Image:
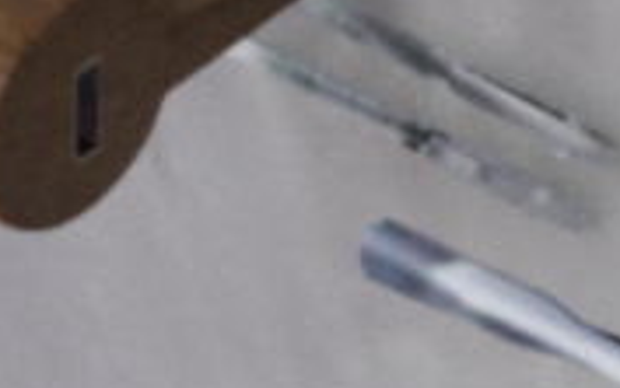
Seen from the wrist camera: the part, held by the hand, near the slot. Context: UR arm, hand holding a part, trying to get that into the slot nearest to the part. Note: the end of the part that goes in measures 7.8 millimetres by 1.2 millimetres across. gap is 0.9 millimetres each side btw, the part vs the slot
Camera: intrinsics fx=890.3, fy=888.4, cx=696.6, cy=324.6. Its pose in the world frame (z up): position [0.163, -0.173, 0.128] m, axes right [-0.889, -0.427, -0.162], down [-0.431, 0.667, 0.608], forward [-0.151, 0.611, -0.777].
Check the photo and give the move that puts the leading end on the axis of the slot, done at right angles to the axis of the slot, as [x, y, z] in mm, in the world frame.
[0.0, -3.9, 3.8]

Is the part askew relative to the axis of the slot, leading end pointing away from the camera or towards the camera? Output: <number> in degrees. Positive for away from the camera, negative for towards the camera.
0

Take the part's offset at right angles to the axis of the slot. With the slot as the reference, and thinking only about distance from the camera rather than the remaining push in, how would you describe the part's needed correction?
Closer to the camera

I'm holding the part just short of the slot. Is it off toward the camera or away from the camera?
It's off away from the camera.

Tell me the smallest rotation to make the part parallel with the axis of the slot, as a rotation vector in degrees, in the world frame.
[0, 0, 0]

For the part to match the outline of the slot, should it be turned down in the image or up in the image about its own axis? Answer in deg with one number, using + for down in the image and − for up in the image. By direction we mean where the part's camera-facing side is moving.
3

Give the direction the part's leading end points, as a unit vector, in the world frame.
[1.00, 0.00, 0.01]

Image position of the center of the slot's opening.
(88, 111)

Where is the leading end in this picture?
(363, 243)

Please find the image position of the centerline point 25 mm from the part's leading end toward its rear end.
(587, 346)

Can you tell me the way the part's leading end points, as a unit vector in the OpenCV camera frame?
[-0.89, -0.42, -0.16]

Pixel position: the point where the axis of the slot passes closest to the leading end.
(352, 236)

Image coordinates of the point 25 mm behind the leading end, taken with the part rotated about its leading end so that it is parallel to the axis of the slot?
(586, 348)

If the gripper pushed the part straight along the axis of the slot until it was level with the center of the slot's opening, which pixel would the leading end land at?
(115, 127)
